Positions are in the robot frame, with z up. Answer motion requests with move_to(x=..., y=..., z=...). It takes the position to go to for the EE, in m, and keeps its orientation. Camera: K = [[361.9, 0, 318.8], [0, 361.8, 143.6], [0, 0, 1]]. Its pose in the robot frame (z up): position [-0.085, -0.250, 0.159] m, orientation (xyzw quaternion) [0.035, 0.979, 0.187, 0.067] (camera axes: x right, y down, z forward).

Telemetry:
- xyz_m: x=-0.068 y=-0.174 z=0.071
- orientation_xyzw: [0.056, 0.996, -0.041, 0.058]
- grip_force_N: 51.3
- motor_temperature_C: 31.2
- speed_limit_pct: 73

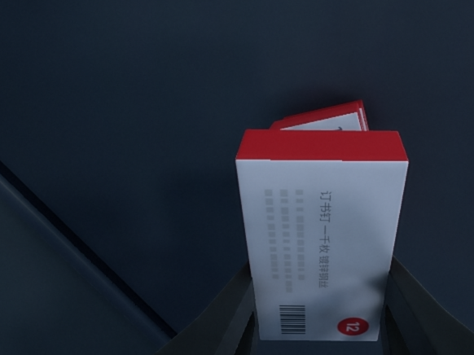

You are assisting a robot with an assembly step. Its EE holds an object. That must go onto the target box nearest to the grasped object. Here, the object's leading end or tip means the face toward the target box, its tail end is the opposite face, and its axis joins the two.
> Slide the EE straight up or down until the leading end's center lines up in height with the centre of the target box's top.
move_to(x=-0.068, y=-0.174, z=0.029)
